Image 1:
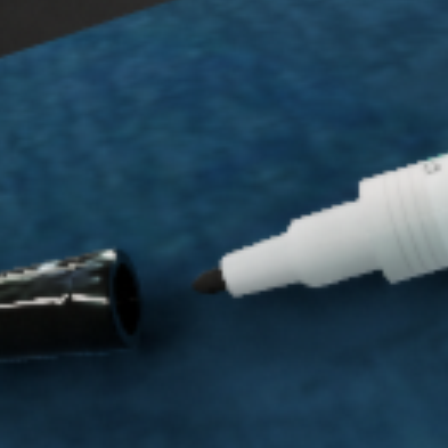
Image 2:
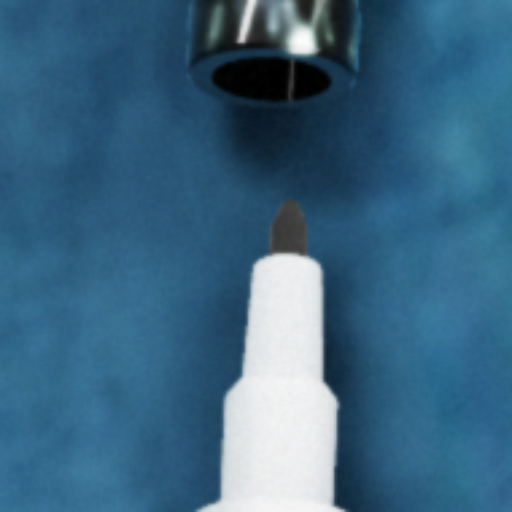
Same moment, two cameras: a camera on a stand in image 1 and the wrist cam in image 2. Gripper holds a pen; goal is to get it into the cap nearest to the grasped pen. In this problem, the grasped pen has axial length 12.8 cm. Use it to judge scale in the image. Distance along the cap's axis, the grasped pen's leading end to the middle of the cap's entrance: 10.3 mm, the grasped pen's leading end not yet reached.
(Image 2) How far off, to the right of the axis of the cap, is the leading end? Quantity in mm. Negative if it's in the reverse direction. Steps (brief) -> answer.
Leading end at (290, 203), cap at (271, 79)
Gap along the axis ≈ 10.3 mm
Pushed straight in, it lands at (296, 88)
Its miss has a component of 25.5 px right
Scale that way ≈ 10.28 px/mm
Offset = 25.5 / 10.28 = 2.5 mm
So: 2.5

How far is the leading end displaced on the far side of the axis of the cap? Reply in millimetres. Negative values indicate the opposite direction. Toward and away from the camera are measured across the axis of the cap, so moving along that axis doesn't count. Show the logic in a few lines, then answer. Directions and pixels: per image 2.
Image 2: leading end at (290, 203), cap at (271, 79)
Image 1: leading end at (194, 287), cap at (126, 299)
Let g be the gap along the axis, d the offset away from image 2's camera, and s the offset to the right in image 2
s ≈ 2.5 mm
In image 2 it looks 10.4 mm out along the axis: 0.95 g + 0.32 d = 10.4
In image 1 it looks -0.3 mm across the axis (down is positive): 0.7 d - 0.71 s = -0.3
Solving: g = 10.2 mm, d = 2.1 mm
So: 2.1

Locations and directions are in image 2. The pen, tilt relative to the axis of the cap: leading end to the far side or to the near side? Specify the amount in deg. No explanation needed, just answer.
Far side, 11°
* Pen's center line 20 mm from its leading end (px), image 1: (307, 252)
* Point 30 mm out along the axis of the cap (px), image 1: (310, 272)
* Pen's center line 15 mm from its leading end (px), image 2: (283, 355)
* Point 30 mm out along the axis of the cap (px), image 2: (255, 408)
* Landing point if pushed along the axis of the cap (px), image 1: (132, 296)
